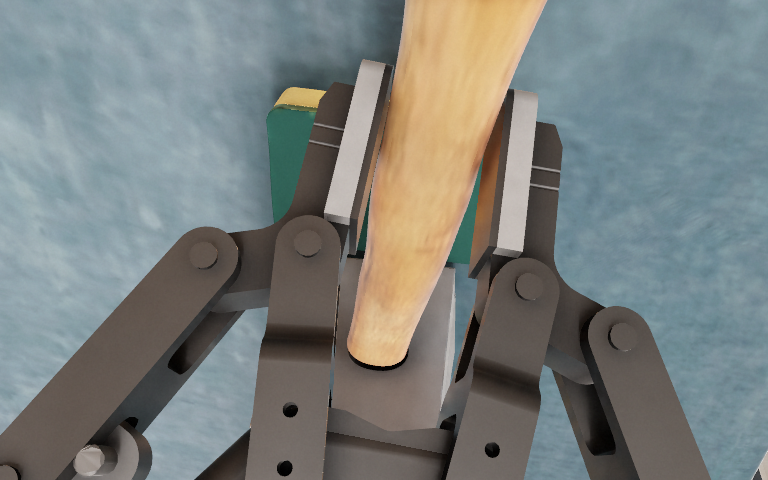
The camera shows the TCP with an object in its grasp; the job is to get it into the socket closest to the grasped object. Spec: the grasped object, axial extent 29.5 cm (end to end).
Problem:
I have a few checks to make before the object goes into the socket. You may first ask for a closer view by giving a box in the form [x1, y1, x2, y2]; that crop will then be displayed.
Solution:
[290, 260, 440, 410]
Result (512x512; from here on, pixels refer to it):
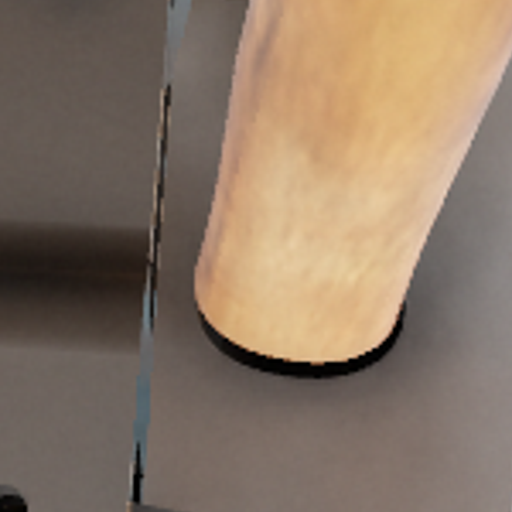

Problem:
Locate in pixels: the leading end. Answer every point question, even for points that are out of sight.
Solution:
(296, 292)

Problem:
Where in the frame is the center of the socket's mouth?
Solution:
(300, 303)

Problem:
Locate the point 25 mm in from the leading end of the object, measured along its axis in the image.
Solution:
(309, 241)

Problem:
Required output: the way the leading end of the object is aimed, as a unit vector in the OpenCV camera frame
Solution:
[-0.08, 0.41, 0.91]

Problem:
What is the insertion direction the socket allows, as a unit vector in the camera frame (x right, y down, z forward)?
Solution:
[0.08, 0.44, 0.90]

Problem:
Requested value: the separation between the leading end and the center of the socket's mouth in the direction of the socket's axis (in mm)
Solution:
5 mm

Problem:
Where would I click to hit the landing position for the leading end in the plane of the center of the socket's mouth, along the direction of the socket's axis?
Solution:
(300, 303)

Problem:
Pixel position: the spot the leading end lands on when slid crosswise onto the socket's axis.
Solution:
(297, 292)

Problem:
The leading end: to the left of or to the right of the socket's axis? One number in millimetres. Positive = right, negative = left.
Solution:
0

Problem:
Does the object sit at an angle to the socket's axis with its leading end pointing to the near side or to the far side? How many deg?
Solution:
far side, 5°

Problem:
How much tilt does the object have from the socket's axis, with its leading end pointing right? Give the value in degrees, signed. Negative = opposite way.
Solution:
-8

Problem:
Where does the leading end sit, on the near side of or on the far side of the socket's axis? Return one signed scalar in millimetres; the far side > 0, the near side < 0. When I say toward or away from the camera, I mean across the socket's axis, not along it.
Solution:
0

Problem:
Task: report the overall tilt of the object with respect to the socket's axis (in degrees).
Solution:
9°
